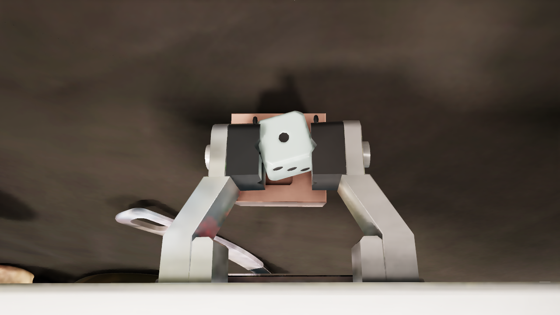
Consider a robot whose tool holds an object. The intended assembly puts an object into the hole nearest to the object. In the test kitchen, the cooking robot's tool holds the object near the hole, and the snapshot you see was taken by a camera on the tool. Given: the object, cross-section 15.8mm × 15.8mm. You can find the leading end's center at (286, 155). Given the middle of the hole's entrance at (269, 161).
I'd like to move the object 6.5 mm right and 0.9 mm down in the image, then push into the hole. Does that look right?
No. That move goes the wrong way. Tilt the object's rear end 8.9 degrees down in the image, pivoting on its leading end. Turn it 16.6 degrees clockwise, as seen from its rear end. Move the object 6.5 mm left and 0.9 mm down in the image. Then push it straight in.
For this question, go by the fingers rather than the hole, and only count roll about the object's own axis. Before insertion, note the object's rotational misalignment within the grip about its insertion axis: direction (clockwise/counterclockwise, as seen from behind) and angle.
Counterclockwise, 15.2°
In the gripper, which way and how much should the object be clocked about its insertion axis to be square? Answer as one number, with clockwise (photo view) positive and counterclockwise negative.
15.2°
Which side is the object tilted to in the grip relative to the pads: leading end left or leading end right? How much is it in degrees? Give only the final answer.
0.0 degrees
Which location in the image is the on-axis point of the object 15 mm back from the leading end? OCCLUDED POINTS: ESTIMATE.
(284, 138)
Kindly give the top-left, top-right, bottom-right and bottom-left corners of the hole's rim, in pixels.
(246, 138), (292, 138), (292, 185), (245, 184)
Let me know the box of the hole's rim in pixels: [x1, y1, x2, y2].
[245, 138, 292, 185]
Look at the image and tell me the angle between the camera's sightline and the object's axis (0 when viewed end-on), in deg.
19.9 degrees
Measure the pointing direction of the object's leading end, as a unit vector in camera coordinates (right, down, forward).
[0.07, 0.33, 0.94]
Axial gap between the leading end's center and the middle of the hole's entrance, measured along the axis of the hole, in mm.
Can't tell exactly when looking along the axis: about 0 to 10 mm. A side view would help.
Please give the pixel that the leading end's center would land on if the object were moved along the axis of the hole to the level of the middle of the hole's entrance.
(287, 159)
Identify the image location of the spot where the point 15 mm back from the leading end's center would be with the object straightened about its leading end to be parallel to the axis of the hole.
(284, 145)
